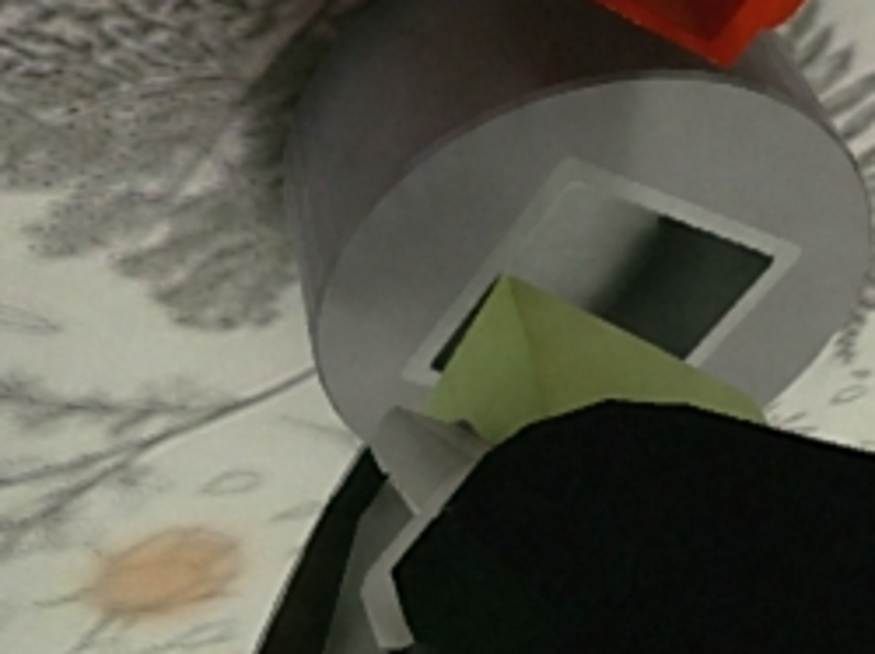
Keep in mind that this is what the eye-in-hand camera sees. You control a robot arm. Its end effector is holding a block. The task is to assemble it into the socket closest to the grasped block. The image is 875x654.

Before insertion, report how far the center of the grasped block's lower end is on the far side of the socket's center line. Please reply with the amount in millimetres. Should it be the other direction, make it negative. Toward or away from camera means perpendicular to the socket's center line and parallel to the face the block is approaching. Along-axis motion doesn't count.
-9.4
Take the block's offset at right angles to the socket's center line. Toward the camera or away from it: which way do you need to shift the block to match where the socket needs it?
Away
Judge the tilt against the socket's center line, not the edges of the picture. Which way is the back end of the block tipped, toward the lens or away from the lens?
Toward the lens
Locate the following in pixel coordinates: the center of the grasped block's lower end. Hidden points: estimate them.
(556, 453)
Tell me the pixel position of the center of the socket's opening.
(603, 313)
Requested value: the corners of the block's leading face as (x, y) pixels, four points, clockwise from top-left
(503, 266), (756, 394), (603, 616), (353, 513)
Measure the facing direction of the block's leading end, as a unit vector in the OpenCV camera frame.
[-0.17, -0.41, 0.90]
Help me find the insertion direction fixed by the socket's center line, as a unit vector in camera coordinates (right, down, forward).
[-0.26, -0.71, 0.66]
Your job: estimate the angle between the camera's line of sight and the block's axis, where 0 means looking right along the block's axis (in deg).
30 degrees
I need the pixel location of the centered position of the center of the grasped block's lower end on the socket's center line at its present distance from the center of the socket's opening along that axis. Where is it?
(667, 481)
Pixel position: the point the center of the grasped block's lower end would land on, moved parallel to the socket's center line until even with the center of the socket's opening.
(501, 278)
